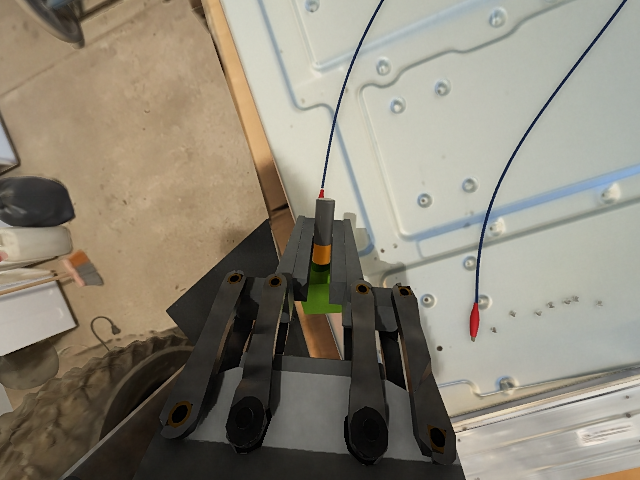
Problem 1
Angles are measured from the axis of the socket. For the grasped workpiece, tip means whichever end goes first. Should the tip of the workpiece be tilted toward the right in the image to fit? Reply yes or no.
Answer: yes
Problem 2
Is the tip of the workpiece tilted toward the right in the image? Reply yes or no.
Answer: no
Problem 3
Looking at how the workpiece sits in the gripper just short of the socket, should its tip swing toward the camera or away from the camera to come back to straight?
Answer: Its tip should swing 13° away from the camera.
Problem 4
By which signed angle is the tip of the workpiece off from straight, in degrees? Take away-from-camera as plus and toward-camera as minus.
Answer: -13°
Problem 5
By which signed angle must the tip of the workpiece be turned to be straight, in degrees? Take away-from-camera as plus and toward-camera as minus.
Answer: +13°
